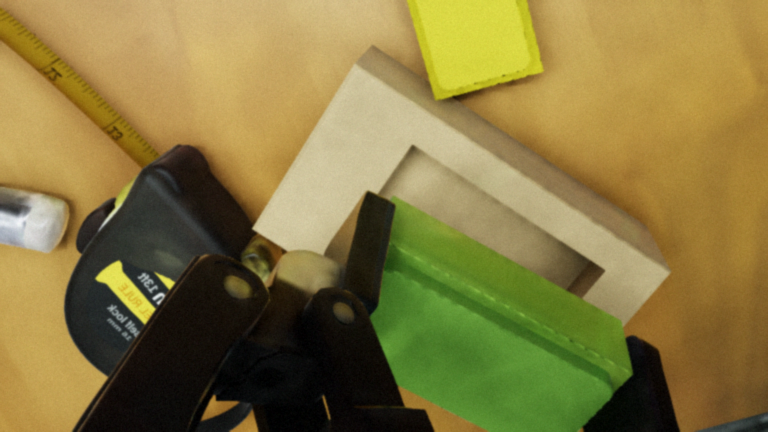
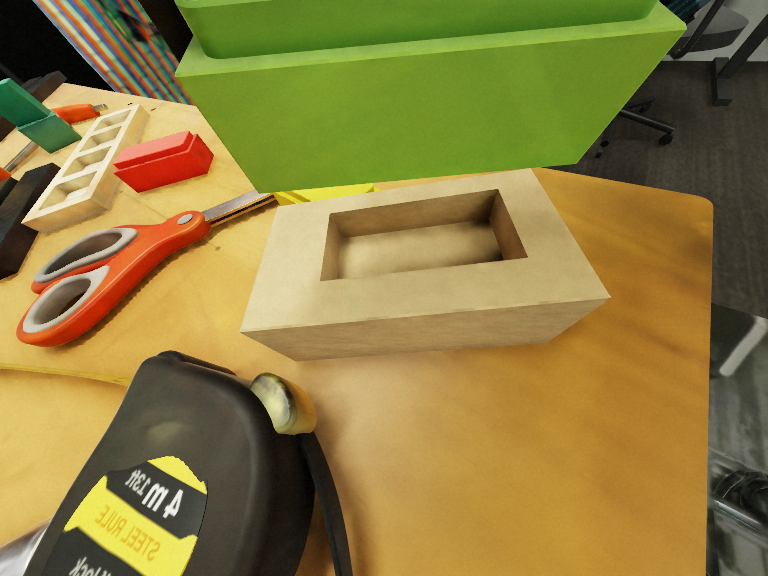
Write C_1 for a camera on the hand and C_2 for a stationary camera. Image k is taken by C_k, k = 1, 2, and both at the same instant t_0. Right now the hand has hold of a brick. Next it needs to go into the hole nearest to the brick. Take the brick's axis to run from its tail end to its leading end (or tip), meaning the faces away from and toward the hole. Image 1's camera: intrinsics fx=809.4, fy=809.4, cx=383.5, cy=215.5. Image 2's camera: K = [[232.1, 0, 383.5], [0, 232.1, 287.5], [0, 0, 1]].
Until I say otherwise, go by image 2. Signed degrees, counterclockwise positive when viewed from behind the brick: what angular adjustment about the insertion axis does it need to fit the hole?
-2
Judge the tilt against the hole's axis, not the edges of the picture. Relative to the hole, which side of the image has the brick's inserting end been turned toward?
Left
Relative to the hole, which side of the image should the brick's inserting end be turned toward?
Right
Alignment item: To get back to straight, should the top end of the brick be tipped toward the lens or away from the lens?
The top end should be tipped 8° away from the lens.
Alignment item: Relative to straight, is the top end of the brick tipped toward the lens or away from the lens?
The top end is tipped 8° toward the lens.
